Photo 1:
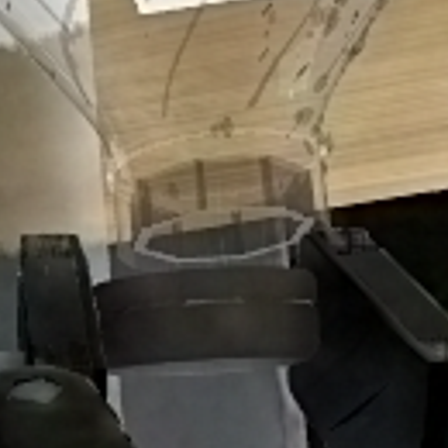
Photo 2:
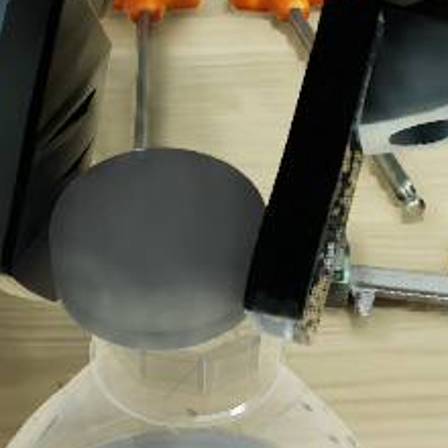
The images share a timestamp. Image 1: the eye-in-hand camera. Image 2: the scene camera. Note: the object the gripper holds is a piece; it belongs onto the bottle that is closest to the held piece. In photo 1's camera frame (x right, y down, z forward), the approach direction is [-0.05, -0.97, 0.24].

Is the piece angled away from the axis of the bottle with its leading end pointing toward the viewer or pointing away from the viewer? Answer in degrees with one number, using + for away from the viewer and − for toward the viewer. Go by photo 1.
-8
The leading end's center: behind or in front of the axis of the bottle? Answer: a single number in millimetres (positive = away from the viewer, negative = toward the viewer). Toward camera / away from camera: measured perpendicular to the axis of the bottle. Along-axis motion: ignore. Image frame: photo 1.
0.0
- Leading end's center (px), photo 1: (196,284)
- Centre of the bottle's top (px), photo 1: (222,235)
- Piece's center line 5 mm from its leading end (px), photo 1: (199,327)
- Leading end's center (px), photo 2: (162,268)
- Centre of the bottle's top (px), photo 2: (189,302)
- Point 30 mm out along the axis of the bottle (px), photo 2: (195,97)
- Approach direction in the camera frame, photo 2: [-0.05, 0.82, 0.57]
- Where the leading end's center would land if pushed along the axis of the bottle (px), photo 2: (162,301)
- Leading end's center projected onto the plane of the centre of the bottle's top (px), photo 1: (192,239)
